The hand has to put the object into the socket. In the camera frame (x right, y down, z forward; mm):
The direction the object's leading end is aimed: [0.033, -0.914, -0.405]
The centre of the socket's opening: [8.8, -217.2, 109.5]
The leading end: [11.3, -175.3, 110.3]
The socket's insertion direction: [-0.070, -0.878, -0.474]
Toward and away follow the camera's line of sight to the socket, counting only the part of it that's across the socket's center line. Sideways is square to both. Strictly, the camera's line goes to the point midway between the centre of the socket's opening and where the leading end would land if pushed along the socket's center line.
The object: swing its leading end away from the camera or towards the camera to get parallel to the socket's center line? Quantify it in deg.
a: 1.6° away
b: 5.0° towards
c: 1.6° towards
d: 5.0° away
b
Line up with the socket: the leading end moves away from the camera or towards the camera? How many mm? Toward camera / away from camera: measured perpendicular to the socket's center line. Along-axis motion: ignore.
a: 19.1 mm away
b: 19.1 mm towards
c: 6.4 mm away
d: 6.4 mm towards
a
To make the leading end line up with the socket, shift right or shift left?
Left
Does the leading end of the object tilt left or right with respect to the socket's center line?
Right
